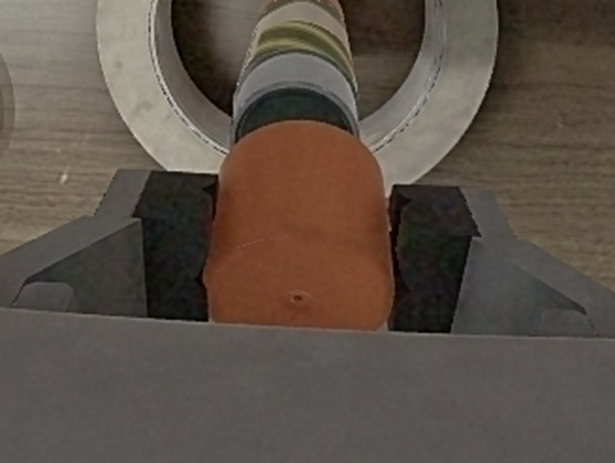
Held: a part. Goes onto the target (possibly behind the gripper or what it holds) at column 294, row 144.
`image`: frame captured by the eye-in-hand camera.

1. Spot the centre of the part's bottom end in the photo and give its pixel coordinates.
(300, 189)
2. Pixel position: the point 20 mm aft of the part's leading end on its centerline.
(298, 280)
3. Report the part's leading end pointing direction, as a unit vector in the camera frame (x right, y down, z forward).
[0.04, -0.69, 0.72]
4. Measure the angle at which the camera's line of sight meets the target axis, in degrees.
23.1°
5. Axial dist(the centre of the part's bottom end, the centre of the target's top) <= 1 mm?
No
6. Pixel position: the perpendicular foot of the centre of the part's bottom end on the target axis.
(291, 190)
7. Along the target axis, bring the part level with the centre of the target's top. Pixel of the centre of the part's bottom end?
(302, 143)
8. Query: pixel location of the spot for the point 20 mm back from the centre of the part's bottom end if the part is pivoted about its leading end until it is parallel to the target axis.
(297, 255)
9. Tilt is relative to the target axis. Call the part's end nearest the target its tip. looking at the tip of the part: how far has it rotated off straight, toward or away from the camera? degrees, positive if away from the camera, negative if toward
-12.3°
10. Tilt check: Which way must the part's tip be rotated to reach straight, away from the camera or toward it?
The tip must be rotated 12.3° away from the camera.
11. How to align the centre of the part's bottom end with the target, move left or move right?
Left
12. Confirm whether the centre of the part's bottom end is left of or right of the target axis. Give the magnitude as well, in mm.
Right, 1.5 mm
